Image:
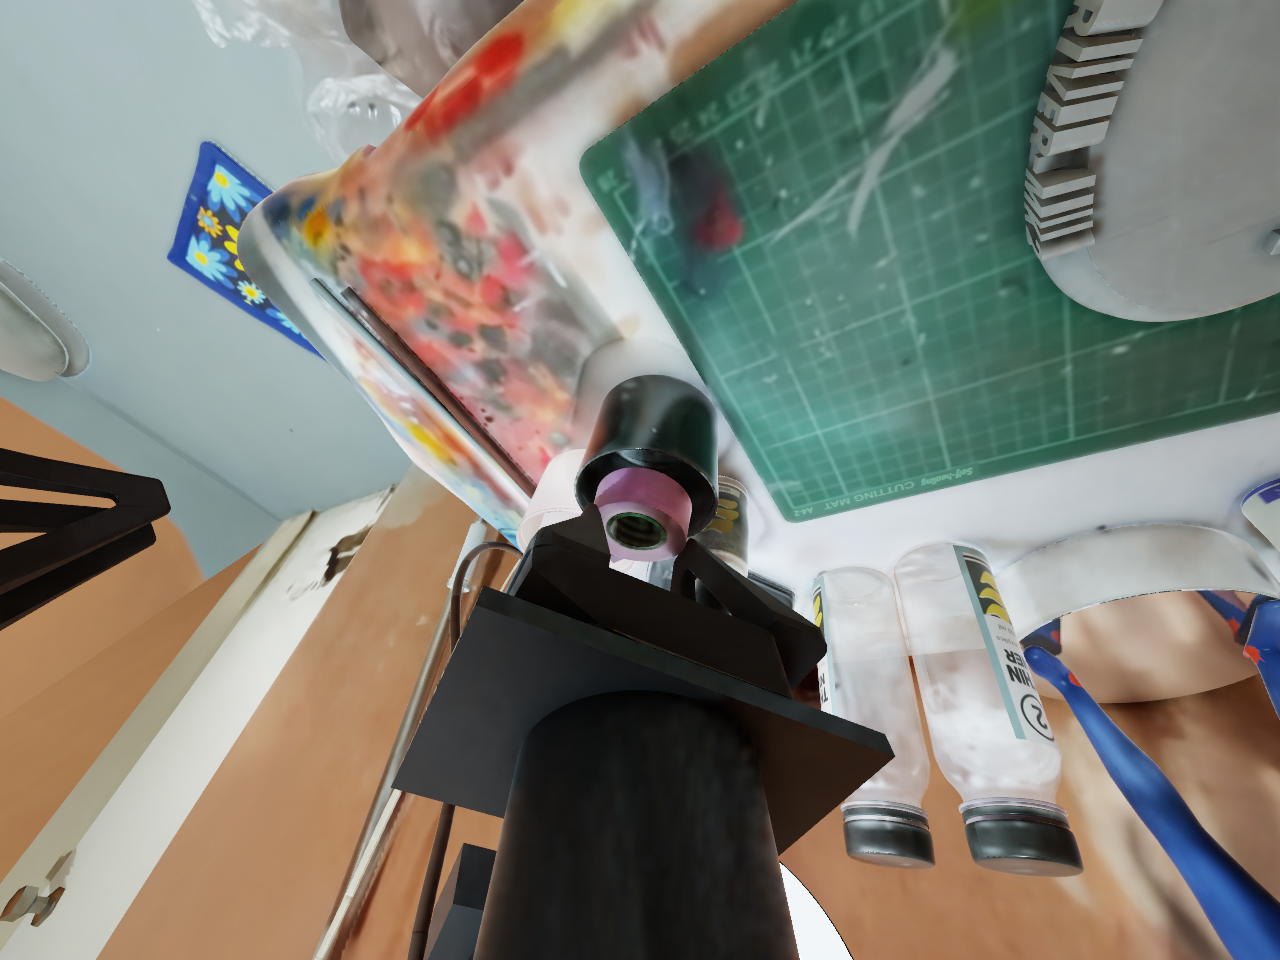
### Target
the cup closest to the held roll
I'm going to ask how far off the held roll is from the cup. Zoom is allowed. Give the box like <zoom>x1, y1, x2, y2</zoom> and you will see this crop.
<zoom>550, 380, 800, 630</zoom>
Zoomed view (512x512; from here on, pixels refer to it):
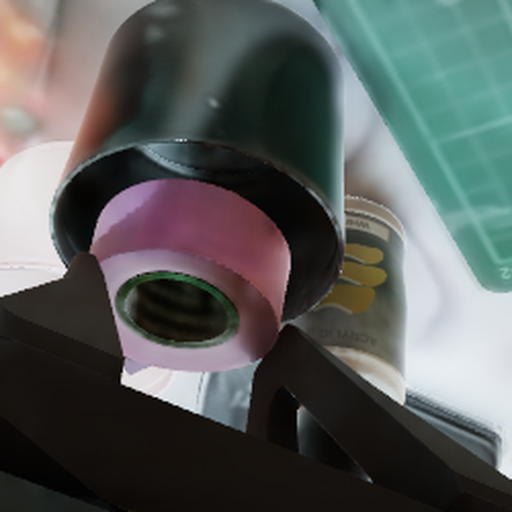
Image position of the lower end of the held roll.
[192, 246]
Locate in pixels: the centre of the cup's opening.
[194, 246]
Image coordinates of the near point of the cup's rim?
[212, 146]
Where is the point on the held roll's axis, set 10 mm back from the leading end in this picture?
[184, 283]
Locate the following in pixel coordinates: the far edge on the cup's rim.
[179, 329]
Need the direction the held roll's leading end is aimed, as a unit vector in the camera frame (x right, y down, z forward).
[0.17, -0.74, 0.66]
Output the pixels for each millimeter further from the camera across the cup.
2.9
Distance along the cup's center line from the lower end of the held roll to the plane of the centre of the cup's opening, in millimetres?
4.4 mm
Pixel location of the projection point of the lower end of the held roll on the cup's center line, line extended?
[191, 262]
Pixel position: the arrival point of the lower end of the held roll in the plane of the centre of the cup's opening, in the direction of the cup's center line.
[194, 231]
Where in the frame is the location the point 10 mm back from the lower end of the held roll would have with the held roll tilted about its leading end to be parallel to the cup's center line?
[185, 283]
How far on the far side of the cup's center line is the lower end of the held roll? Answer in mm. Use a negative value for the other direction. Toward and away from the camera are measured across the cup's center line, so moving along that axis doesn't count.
-5.2
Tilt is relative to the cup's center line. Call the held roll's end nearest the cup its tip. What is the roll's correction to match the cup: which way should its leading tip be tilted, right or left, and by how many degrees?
Left, 2 degrees
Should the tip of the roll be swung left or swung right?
It should be swung left.
